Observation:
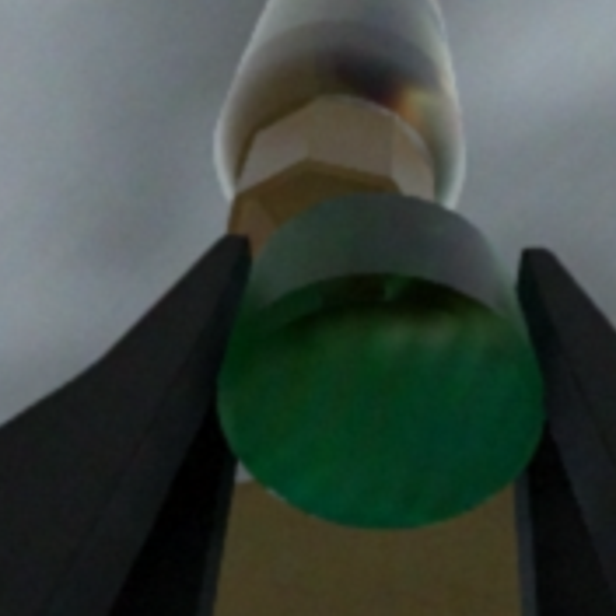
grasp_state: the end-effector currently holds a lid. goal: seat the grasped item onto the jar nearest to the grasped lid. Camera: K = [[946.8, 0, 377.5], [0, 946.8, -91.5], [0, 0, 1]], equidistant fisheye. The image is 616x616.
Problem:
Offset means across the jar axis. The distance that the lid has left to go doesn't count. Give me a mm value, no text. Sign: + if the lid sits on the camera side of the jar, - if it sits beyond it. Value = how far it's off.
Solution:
-3

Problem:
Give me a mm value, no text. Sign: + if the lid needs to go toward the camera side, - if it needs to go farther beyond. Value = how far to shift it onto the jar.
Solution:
3

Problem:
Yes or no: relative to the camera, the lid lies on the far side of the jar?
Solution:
Yes

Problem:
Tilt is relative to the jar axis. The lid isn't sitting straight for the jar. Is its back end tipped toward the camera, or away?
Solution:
Toward

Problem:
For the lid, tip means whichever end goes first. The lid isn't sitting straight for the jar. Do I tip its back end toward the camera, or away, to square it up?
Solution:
Away

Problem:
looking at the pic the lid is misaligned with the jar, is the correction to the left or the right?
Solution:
to the left

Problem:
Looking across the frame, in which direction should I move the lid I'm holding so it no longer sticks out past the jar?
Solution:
To the left.
